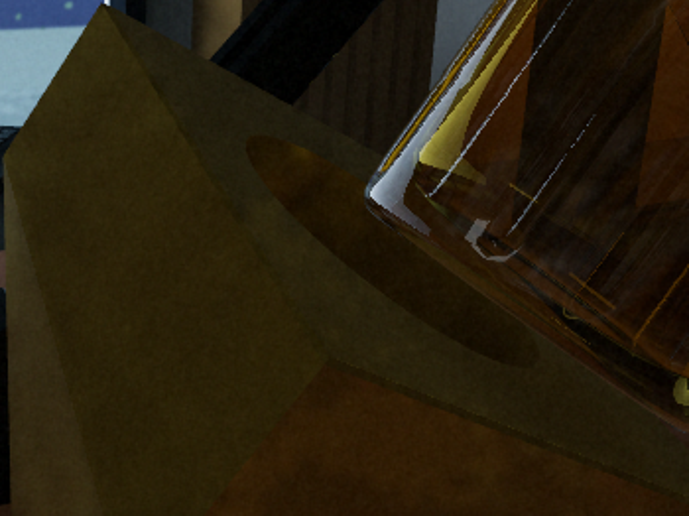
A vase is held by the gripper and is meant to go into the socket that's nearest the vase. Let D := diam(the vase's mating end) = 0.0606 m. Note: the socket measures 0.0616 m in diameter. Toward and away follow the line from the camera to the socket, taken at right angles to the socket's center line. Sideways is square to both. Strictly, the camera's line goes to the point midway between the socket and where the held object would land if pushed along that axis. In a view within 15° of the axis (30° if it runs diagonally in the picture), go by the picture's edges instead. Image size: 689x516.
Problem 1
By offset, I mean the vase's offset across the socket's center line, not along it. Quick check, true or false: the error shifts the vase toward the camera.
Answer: True

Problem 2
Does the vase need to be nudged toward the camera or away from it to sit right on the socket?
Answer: Away from it

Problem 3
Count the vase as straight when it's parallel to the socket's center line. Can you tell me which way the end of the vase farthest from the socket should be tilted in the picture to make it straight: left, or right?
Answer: Right

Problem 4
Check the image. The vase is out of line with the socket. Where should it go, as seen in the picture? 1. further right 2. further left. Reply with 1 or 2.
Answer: 2

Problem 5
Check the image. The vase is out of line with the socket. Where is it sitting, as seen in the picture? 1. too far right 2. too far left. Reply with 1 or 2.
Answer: 1

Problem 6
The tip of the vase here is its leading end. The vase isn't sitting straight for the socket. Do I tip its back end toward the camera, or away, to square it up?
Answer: Toward

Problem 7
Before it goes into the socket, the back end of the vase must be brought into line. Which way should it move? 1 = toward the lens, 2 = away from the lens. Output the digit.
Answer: 1
